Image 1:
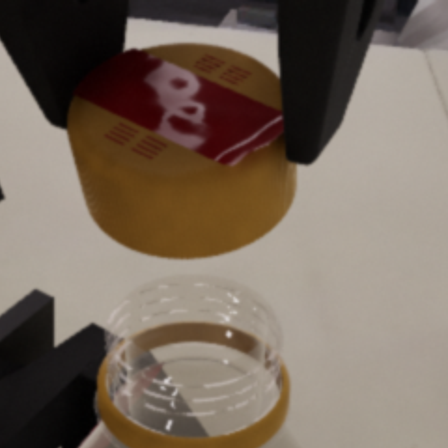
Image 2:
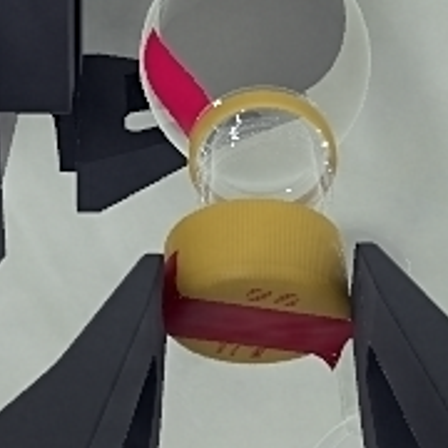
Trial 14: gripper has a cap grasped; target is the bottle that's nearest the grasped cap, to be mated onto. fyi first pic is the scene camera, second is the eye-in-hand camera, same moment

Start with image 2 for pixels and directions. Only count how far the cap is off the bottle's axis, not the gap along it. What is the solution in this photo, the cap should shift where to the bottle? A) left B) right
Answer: B
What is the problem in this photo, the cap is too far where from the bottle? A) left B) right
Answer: A
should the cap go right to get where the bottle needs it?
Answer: yes
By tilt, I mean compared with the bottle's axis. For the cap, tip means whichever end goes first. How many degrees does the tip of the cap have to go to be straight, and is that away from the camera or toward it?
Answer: 16°, away from the camera
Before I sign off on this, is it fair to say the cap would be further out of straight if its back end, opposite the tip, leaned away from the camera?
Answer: Yes
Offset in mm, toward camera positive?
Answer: 5 mm
